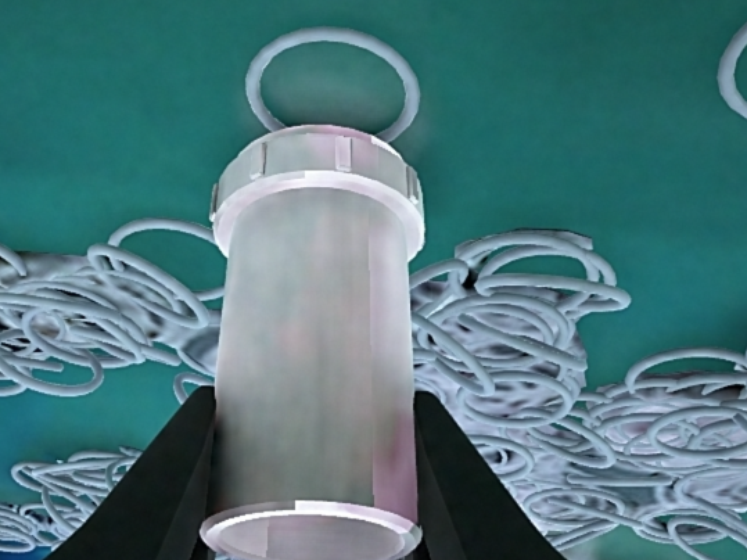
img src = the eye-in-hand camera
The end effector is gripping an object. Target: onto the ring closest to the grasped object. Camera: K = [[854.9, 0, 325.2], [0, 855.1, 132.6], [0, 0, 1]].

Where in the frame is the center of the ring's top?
[331, 98]
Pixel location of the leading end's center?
[320, 179]
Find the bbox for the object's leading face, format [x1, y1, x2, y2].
[230, 121, 409, 229]
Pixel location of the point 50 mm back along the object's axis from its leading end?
[310, 539]
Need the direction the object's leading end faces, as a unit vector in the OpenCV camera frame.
[0.02, -0.76, 0.65]
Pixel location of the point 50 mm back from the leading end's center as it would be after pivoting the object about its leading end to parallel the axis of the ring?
[273, 533]
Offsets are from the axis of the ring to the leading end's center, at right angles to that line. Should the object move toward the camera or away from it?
toward
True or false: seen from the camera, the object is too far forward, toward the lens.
False
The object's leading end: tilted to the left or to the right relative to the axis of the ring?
Left
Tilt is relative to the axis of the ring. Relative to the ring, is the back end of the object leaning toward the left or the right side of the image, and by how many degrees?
Toward the right side, 5 degrees
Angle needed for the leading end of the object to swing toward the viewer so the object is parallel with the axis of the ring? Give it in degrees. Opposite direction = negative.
-1
